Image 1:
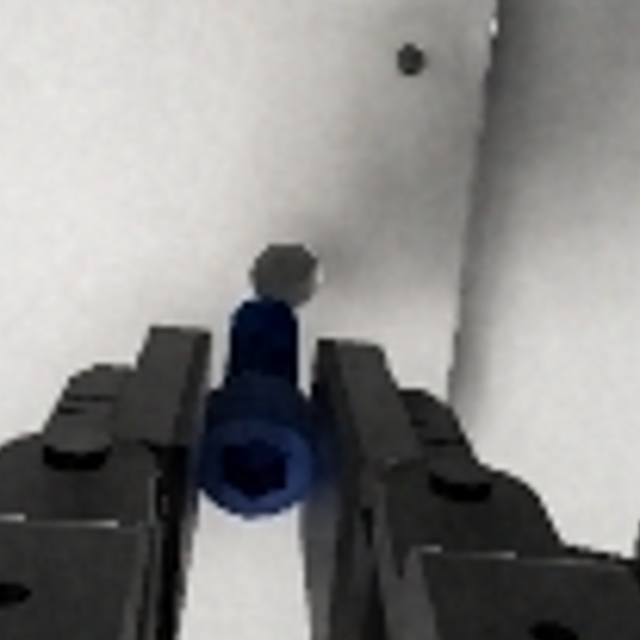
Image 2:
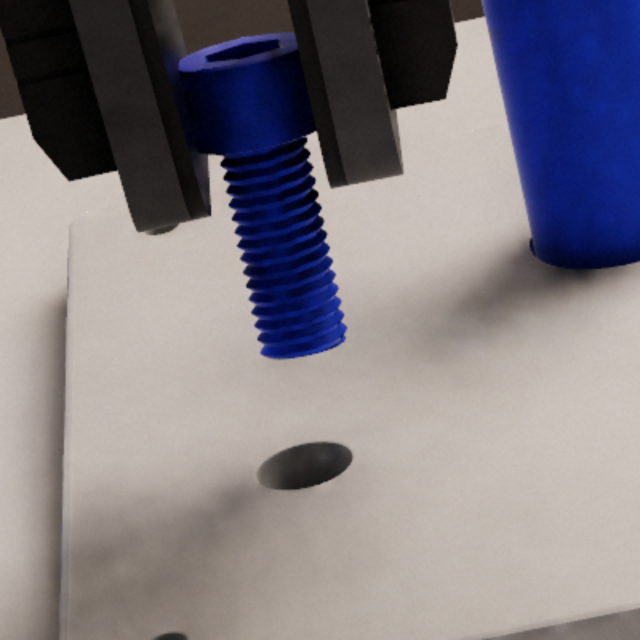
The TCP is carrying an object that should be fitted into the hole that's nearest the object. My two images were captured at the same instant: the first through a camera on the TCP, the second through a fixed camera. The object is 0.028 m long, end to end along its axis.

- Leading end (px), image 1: [264, 323]
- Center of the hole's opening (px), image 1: [285, 276]
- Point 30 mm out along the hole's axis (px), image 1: [287, 367]
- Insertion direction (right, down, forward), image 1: [-0.01, -0.24, 0.97]
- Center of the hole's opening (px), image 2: [303, 465]
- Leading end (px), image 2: [304, 346]
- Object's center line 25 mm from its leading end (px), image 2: [249, 83]
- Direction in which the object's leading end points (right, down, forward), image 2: [0.21, 0.94, 0.27]
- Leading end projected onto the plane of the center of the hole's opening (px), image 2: [328, 447]
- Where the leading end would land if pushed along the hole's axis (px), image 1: [265, 294]
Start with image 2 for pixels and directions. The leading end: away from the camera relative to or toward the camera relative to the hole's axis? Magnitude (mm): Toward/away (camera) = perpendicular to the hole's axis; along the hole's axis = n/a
Away, 2.5 mm
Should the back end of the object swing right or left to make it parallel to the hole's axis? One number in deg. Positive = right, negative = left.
-1
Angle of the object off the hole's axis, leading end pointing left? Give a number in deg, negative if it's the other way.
1
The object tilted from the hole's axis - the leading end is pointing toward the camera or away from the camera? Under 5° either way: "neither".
Toward
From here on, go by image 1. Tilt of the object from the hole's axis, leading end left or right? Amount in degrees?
Right, 1°
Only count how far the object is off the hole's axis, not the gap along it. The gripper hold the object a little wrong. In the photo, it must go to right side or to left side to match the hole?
Right side
